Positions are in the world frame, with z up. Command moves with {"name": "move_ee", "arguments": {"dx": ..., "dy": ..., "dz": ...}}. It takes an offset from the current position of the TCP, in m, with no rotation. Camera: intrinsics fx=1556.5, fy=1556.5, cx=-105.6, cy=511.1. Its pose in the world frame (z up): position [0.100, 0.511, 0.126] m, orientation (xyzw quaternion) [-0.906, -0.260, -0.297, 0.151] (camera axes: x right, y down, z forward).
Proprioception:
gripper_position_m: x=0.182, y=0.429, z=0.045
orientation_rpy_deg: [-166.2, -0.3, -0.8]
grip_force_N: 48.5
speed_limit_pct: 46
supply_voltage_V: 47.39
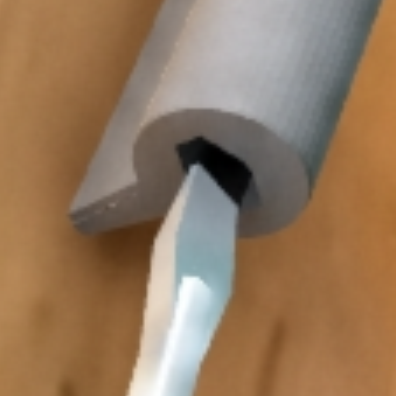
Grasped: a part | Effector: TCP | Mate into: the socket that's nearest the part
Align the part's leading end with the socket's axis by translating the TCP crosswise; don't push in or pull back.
{"name": "move_ee", "arguments": {"dx": 0.000, "dy": 0.000, "dz": 0.000}}
